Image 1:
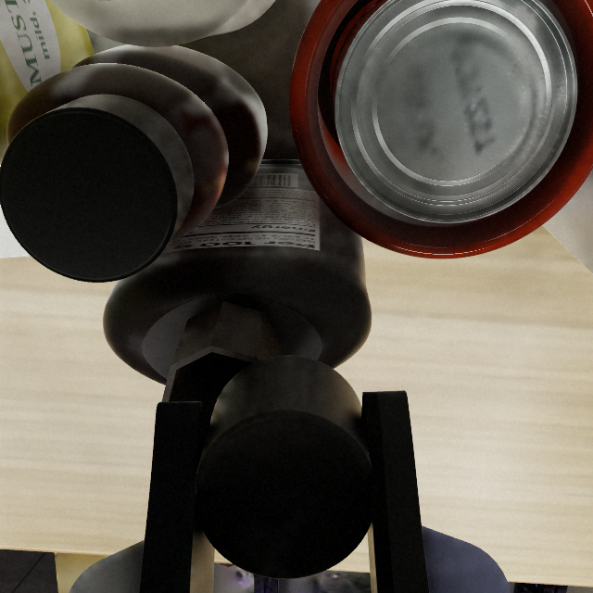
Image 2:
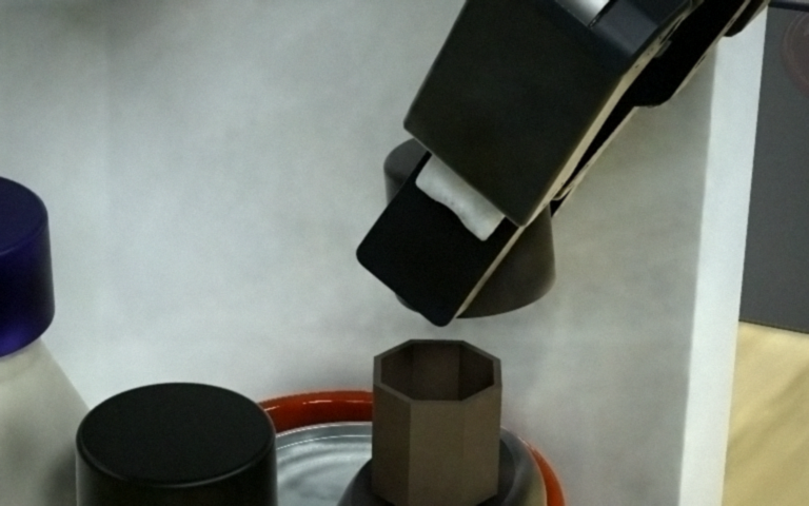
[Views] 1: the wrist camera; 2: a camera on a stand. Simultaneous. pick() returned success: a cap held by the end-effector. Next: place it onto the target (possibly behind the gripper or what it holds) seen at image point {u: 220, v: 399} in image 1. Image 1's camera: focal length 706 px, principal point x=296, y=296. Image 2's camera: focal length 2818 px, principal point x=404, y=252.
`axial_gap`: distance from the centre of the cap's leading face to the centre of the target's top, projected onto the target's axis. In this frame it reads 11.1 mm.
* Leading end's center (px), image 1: x=288, y=428
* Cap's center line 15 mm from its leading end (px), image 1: x=286, y=464
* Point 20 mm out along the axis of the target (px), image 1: x=207, y=455
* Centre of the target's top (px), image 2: x=437, y=370
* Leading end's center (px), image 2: x=475, y=284
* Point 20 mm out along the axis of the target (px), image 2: x=439, y=274
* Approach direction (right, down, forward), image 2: [-0.02, 0.88, 0.47]
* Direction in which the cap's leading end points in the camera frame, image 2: [0.11, 0.91, 0.39]
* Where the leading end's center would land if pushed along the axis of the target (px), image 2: x=473, y=337
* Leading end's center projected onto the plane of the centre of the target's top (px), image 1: x=289, y=399
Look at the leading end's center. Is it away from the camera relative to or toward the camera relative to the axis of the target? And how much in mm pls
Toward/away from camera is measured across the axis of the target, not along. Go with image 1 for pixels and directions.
2.1 mm toward
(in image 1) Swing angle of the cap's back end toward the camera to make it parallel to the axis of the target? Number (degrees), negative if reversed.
-9
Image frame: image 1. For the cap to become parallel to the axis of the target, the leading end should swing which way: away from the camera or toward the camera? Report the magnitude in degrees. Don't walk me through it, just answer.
9° toward
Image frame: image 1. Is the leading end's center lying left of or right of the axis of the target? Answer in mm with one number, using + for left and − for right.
-14.3
